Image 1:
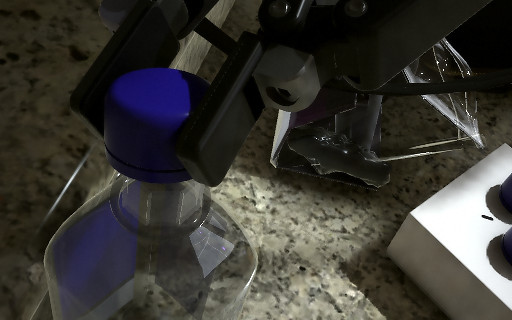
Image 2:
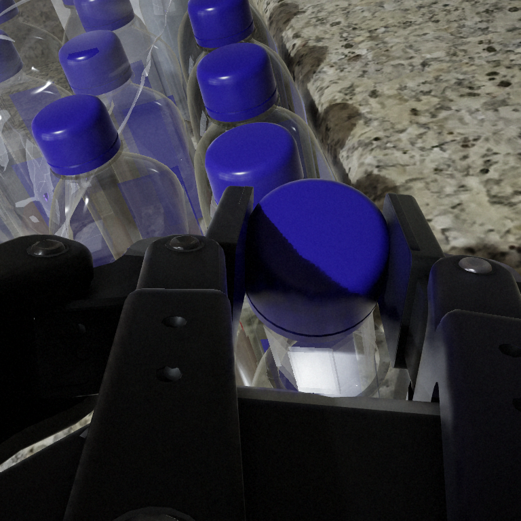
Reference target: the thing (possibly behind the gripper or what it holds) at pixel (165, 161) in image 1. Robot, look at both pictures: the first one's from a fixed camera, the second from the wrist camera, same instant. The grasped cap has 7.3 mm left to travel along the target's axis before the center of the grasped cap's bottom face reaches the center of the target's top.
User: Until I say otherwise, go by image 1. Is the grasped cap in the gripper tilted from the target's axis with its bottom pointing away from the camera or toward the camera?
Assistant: toward
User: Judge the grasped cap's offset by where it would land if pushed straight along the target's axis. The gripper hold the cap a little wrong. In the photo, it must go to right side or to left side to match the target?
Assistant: Right side
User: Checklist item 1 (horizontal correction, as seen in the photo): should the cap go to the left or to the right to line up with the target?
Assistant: Right
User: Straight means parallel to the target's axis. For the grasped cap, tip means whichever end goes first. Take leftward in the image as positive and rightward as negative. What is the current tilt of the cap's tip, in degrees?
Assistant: -3°
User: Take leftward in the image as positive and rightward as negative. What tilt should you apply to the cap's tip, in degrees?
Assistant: 3°
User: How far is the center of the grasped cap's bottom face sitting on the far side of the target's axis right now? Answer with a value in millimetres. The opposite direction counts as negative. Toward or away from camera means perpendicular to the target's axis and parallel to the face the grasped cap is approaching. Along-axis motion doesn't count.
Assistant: -2.5
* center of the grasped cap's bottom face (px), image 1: [161, 151]
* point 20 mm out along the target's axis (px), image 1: [170, 115]
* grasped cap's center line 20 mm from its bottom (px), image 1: [163, 87]
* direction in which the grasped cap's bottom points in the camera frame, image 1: [-0.11, 0.83, 0.54]
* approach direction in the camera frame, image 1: [-0.18, 0.62, 0.77]
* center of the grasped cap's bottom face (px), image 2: [311, 280]
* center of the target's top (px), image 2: [317, 310]
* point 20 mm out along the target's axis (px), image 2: [303, 248]
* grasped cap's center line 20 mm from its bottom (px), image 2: [318, 230]
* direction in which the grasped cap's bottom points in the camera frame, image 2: [0.01, 0.52, 0.85]
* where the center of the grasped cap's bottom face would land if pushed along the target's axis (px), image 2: [316, 301]
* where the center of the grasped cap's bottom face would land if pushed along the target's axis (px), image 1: [160, 167]
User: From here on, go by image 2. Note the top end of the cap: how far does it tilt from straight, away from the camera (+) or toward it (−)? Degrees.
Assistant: -16°
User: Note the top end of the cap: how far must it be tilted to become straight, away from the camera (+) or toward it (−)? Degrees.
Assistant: 16°
